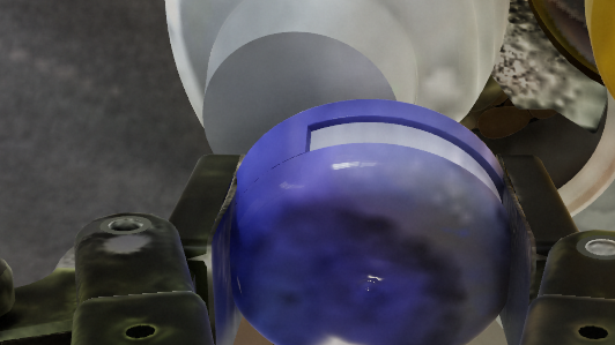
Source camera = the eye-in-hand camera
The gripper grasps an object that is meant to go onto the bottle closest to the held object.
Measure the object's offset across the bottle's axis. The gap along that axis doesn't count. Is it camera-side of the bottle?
No.
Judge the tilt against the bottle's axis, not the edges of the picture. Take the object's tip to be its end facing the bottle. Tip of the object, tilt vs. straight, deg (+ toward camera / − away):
9°
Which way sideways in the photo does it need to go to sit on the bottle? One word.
left
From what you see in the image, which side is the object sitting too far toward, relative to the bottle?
The right
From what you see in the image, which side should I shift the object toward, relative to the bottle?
The left
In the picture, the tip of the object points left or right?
left
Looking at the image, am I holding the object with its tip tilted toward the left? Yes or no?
Yes
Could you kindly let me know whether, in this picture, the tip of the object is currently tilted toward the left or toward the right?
The tip is tilted toward the left.
